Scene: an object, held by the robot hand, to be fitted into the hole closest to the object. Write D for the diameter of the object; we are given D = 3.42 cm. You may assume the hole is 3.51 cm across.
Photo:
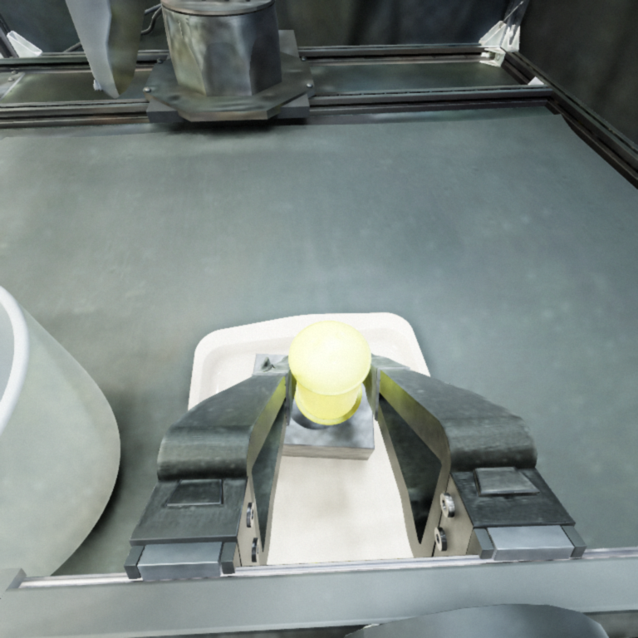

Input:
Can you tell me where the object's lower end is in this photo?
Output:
(328,391)

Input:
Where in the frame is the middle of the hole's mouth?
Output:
(316,397)

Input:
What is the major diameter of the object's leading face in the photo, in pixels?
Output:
68

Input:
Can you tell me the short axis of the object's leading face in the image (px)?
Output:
65

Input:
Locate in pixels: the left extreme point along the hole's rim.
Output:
(284,394)

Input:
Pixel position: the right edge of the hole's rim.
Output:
(349,399)

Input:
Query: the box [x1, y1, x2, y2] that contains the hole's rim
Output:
[284, 368, 349, 429]

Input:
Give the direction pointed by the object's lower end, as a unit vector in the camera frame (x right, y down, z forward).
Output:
[0.00, 0.53, 0.85]

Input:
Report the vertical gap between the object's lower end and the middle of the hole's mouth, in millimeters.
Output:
14.2

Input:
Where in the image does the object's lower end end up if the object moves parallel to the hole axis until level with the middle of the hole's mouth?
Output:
(327,401)

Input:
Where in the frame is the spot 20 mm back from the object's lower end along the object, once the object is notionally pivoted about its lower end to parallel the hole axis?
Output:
(329,374)

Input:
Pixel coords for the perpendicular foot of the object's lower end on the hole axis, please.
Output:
(317,386)

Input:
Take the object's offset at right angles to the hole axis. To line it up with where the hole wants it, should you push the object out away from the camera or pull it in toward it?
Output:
Push out

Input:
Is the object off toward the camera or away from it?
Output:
toward

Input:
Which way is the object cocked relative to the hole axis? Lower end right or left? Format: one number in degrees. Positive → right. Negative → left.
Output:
1

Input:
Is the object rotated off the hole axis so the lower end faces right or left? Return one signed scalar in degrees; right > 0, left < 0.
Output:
1

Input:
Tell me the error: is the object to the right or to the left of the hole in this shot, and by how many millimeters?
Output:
To the right, 5.6 millimeters

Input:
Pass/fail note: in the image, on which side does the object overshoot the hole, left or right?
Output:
Right

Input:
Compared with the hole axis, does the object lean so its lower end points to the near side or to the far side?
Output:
Far side

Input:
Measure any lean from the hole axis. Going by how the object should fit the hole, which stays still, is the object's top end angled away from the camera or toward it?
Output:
The top end is angled 2 degrees toward the camera.
